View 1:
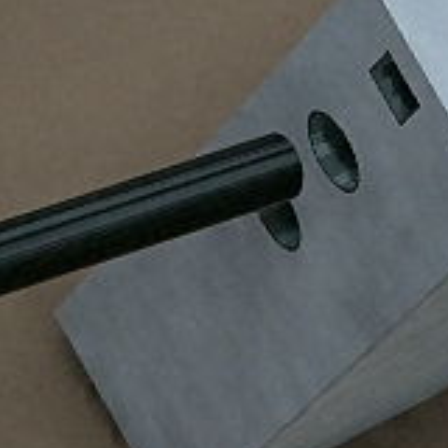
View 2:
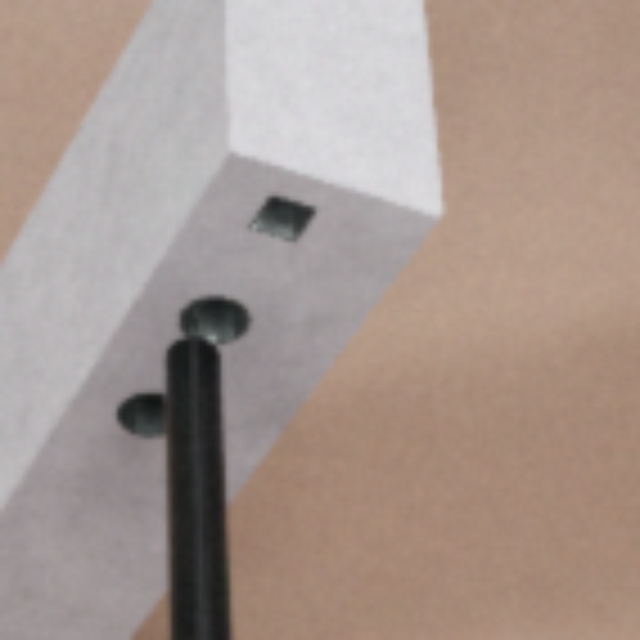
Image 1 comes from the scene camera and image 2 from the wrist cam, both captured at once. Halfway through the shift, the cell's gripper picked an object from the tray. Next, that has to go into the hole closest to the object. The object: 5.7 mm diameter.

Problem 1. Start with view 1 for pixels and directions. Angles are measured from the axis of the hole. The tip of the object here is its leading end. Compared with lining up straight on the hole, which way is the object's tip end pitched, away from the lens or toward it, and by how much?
Away from the lens, 12°
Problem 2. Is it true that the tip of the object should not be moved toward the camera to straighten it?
No
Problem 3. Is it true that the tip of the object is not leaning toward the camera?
Yes
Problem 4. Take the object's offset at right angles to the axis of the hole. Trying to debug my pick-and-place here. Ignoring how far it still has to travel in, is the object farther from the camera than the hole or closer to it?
Farther
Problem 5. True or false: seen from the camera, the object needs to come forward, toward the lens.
True
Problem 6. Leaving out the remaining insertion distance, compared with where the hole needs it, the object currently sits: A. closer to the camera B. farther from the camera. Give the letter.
B
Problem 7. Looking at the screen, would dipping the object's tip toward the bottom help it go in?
No
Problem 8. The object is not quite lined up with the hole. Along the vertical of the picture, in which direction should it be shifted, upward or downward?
Downward
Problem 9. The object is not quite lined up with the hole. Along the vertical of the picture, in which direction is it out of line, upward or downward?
Upward
